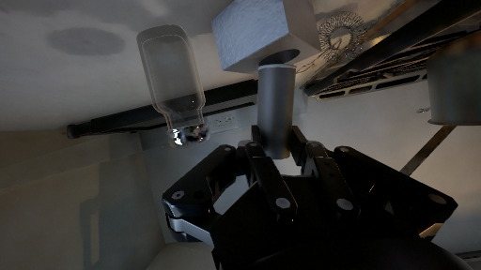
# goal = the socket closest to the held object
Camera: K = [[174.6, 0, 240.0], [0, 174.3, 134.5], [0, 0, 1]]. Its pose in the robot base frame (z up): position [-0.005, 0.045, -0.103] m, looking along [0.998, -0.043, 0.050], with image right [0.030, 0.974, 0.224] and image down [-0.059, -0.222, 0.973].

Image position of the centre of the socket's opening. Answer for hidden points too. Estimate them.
[278, 59]
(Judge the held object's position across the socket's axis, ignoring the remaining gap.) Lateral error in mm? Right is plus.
-2.9 mm
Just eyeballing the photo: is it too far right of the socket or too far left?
It's too far left.
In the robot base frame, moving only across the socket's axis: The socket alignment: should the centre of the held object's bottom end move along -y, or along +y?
+y
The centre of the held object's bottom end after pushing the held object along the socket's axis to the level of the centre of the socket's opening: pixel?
[275, 60]
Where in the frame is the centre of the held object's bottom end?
[277, 67]
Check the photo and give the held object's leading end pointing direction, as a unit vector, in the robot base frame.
[-0.16, 0.23, -0.96]
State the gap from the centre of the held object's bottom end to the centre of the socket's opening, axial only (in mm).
6.3 mm
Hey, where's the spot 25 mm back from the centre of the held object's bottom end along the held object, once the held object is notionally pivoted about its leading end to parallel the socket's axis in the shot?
[283, 95]
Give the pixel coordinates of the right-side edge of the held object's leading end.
[296, 66]
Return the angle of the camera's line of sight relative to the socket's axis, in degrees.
73°
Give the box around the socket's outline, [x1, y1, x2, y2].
[258, 49, 300, 67]
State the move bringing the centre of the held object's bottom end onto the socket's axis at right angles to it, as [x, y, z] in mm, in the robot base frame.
[-0.1, 3.0, 0.0]
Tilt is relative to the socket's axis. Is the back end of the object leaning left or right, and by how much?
Left, 15°
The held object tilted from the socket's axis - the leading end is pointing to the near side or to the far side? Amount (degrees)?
near side, 6°
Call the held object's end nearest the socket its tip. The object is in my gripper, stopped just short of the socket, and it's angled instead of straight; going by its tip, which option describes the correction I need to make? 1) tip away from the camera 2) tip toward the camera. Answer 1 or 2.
1
